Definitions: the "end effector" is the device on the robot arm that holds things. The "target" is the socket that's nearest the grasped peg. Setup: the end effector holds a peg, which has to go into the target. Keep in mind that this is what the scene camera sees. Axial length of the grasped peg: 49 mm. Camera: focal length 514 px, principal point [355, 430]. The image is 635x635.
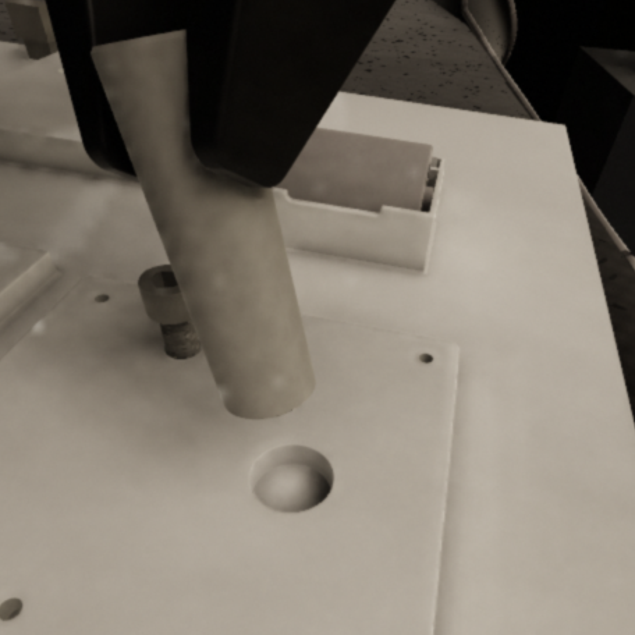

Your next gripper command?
Tilt the peg's upper end 11° right and 11° towards the camera, pivoting on its bottom. Shift the peg 3.2 mm right. Then guide it straight in.
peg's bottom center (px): [270, 391]
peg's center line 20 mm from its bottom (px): [237, 281]
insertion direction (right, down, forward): [-0.07, 0.66, 0.75]
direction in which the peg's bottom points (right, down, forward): [0.14, 0.76, 0.63]
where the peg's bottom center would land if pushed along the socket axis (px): [275, 475]
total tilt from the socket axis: 15°
